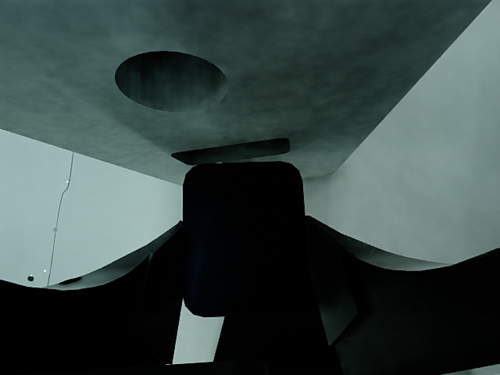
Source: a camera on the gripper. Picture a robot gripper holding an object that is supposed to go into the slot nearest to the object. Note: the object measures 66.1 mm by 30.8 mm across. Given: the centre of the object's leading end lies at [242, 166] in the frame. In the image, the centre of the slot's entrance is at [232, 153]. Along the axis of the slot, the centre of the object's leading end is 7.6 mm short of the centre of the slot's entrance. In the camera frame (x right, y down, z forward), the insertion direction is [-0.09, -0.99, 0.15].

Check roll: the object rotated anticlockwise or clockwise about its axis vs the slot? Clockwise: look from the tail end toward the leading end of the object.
Clockwise
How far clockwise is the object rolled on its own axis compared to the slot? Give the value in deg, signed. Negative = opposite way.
10
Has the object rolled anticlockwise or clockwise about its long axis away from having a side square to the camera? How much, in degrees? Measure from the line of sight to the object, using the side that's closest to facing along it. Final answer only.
0°
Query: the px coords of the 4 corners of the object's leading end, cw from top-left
[193, 161], [291, 159], [283, 170], [201, 172]
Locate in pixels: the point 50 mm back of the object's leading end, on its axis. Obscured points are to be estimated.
[245, 252]
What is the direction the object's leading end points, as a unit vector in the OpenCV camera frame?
[-0.04, -0.99, 0.16]
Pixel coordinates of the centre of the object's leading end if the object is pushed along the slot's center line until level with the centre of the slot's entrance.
[241, 153]
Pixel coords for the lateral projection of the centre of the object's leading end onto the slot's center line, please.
[233, 166]
